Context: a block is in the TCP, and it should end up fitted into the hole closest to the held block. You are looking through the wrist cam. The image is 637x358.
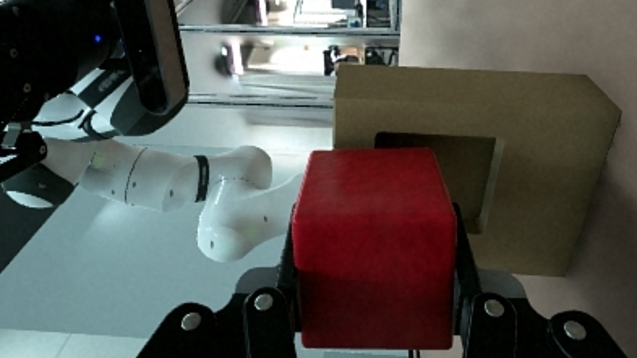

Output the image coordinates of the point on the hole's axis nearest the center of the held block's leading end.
(435, 201)
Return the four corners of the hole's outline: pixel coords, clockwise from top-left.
(375, 131), (505, 138), (484, 234), (369, 227)
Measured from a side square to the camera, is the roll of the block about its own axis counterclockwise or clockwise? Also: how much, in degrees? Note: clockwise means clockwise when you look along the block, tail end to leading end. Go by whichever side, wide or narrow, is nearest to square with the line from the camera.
0 deg
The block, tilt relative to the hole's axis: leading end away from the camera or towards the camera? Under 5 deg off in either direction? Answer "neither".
Away
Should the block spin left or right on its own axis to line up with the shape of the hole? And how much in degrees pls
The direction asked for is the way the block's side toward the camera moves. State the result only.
Right, 4 deg
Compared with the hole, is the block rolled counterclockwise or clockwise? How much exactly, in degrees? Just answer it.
Counterclockwise, 4 deg
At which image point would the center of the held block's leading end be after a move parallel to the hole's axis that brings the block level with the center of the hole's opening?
(372, 186)
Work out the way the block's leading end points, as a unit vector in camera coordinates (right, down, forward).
[0.05, -0.27, 0.96]
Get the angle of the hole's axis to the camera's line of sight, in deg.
40 deg
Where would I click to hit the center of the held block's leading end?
(372, 202)
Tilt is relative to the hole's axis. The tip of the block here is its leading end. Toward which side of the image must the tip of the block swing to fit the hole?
Right
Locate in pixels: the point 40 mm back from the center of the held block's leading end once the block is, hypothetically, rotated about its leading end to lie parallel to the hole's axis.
(371, 285)
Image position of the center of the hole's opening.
(432, 185)
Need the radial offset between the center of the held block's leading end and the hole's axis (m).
0.0254 m
